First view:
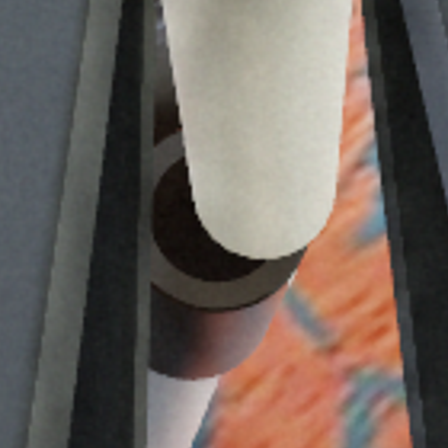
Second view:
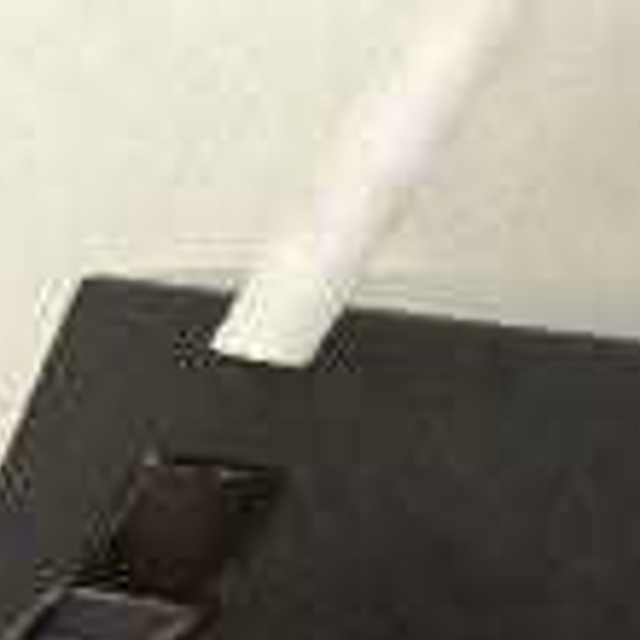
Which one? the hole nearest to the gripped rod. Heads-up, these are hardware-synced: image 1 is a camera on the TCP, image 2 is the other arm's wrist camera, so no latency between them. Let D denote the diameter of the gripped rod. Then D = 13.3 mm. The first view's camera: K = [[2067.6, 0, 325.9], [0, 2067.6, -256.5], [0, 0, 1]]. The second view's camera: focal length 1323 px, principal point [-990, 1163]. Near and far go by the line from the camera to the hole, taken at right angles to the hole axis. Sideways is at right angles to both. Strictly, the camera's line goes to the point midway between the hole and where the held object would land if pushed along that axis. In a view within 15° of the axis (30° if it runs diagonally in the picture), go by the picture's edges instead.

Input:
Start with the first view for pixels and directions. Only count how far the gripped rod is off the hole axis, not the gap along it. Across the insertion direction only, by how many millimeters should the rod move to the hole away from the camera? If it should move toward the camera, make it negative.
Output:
+1 mm
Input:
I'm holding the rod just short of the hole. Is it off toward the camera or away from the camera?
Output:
It's off toward the camera.
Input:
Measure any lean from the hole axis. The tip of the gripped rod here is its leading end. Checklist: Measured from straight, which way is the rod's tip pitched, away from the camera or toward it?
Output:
The tip is pitched 3.4° away from the camera.
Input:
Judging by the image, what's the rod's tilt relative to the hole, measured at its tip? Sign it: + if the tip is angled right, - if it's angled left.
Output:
5.3°
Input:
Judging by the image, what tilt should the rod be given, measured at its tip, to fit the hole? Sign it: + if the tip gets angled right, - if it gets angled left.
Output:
-5.3°
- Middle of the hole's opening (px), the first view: [216, 214]
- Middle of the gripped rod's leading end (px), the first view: [264, 187]
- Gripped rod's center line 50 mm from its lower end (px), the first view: [257, 11]
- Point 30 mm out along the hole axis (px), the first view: [242, 121]
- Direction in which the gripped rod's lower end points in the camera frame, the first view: [-0.02, 0.45, 0.89]
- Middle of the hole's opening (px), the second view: [217, 465]
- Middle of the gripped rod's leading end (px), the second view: [257, 354]
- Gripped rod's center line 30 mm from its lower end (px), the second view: [405, 120]
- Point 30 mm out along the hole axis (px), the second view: [330, 247]
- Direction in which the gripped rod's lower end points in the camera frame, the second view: [-0.09, 0.74, 0.67]
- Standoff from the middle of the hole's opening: 16 mm
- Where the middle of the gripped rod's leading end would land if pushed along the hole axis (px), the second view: [203, 461]
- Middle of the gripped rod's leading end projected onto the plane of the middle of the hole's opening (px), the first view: [249, 231]
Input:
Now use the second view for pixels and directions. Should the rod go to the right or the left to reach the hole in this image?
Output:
The right
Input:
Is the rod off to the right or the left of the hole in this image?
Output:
The left
